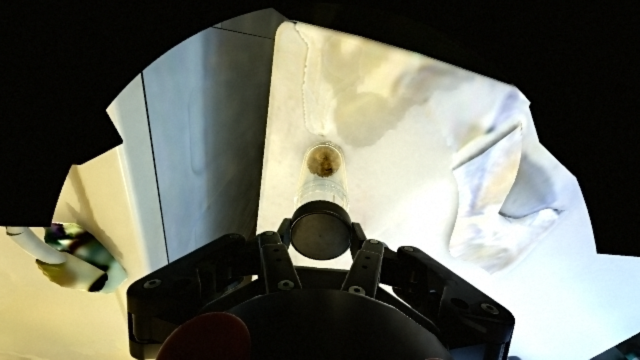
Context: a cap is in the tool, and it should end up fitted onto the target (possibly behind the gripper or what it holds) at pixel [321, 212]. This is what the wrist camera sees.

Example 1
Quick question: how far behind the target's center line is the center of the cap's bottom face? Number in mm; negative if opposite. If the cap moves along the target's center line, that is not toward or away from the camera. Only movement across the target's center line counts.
11.4
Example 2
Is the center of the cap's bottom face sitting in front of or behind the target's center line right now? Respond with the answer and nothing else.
behind
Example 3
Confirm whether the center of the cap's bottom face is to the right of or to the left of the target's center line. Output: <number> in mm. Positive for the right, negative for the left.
0.9
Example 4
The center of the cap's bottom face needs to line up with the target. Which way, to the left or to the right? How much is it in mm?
left, 0.9 mm
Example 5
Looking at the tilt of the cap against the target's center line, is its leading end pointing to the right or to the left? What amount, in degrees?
0 degrees
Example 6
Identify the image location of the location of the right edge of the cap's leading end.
(351, 228)
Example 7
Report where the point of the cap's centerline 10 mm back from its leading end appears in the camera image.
(320, 233)
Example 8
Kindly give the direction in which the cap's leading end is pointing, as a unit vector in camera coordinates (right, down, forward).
[0.04, -0.45, 0.89]
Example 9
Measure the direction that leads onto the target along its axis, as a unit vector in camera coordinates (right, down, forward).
[0.06, -0.49, 0.87]
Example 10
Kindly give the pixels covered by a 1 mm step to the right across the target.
1.2
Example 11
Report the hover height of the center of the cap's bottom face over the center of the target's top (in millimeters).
2.6 mm
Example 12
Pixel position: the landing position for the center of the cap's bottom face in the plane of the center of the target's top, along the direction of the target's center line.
(321, 223)
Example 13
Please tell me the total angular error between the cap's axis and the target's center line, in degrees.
3 degrees
